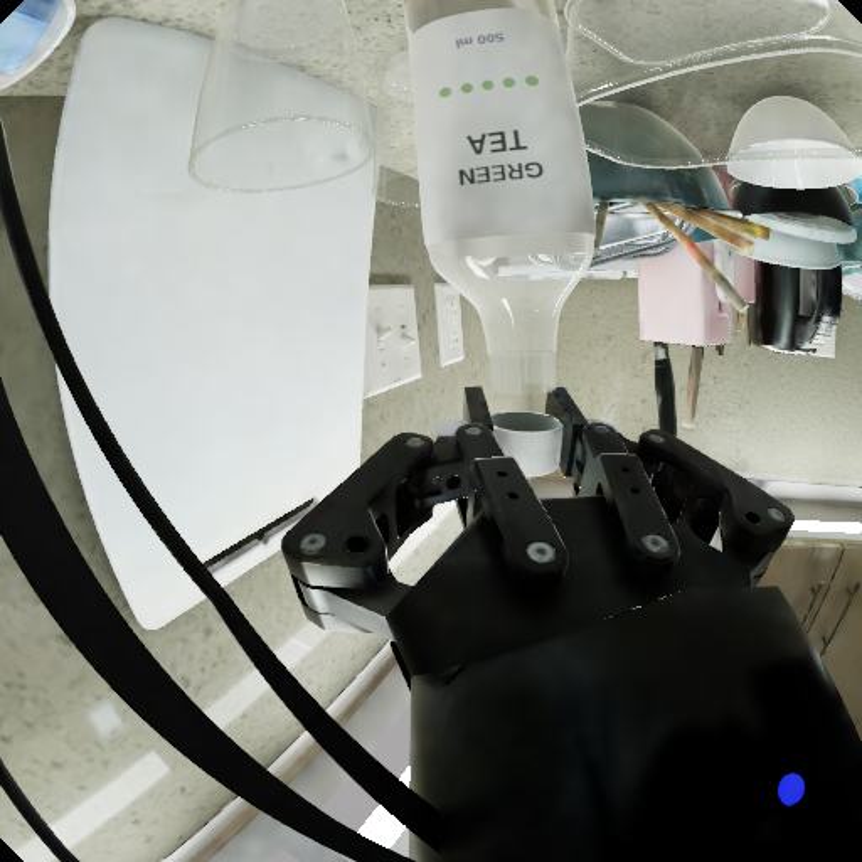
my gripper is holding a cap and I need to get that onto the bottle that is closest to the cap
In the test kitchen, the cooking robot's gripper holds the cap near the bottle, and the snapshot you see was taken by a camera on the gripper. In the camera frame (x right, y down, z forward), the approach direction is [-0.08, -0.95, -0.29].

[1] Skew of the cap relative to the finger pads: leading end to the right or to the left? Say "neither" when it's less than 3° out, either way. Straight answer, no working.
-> neither

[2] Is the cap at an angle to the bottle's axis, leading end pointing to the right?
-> yes

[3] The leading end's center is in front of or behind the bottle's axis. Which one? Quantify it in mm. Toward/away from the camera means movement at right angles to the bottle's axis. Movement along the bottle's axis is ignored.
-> Hard to tell from this view: somewhere between 10.0 mm in front and 4.0 mm behind. A closer look or another angle would help.

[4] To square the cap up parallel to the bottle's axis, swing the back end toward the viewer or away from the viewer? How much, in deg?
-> 0°

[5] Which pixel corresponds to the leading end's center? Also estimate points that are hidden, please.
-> [523, 421]

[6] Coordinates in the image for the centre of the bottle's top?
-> [523, 388]

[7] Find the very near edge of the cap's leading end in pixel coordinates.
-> [523, 433]

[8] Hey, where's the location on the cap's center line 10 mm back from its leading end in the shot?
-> [522, 446]

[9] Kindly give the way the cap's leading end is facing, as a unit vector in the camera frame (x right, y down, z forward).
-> [-0.01, -0.95, -0.31]

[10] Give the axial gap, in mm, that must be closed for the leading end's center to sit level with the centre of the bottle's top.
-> 11.1 mm

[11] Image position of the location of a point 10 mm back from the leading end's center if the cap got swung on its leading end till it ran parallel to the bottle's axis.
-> [524, 446]

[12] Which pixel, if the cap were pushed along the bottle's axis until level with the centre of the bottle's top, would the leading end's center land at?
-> [522, 392]

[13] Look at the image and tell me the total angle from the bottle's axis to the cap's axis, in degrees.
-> 4
